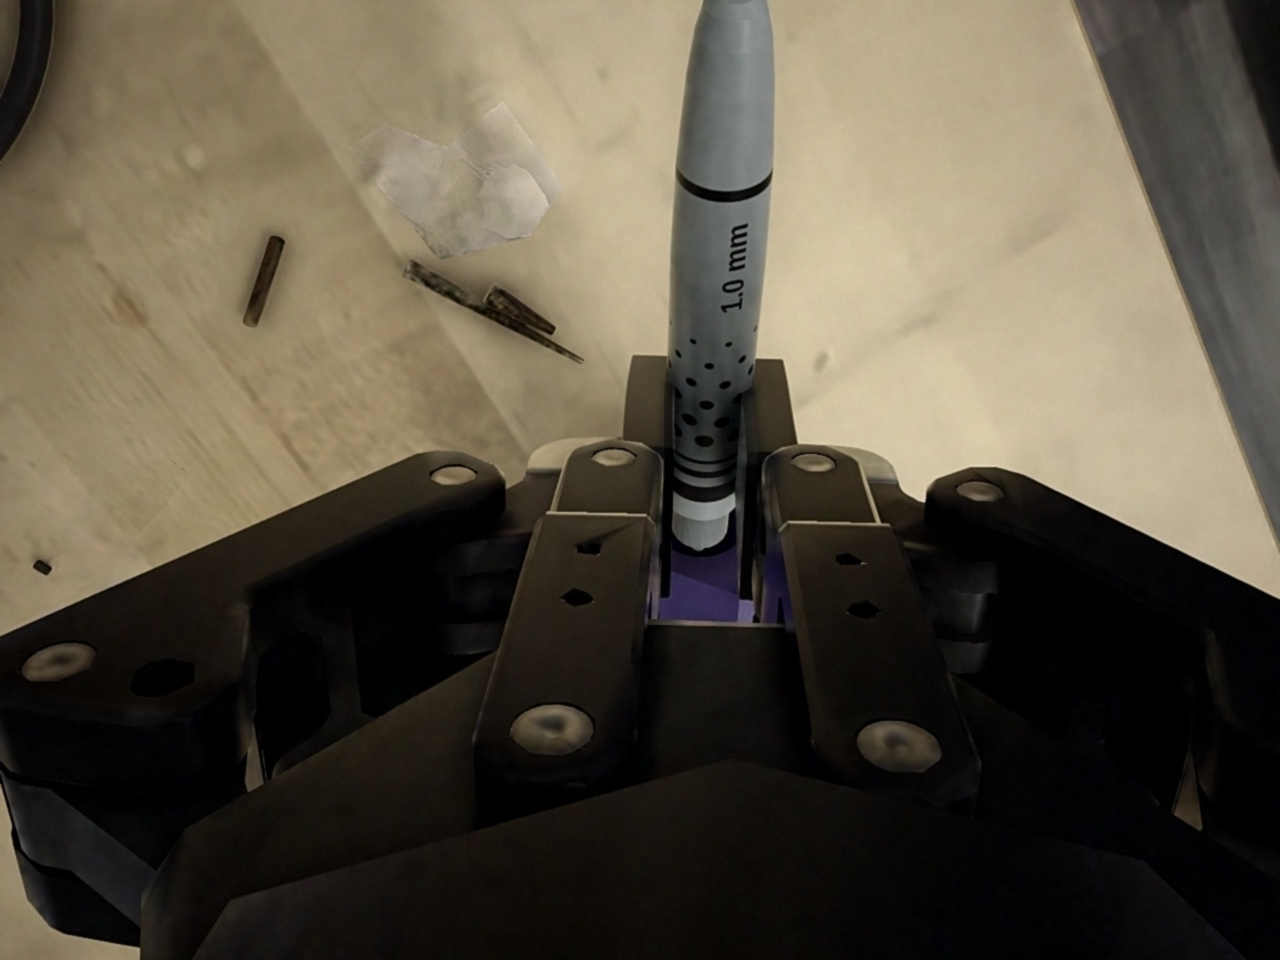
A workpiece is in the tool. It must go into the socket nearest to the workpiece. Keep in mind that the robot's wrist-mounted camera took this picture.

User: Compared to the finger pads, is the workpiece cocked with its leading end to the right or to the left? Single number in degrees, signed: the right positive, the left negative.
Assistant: 0
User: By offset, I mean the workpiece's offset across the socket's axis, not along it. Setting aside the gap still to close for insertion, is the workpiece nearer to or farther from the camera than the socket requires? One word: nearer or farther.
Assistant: nearer
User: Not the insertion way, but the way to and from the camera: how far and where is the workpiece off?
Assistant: 7.7 mm too close to the camera
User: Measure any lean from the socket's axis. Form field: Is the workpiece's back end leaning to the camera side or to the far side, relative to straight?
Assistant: The back end leans 11° to the camera side.
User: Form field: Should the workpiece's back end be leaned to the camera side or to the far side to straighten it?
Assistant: The back end should be leaned 11° to the far side.
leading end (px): (698, 547)
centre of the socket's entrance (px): (699, 525)
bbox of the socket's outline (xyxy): [655, 496, 742, 556]
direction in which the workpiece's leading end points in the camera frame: [0.00, 0.61, 0.79]
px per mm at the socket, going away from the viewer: 3.9
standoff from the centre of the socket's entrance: 2.3 mm
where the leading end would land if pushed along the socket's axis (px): (697, 556)
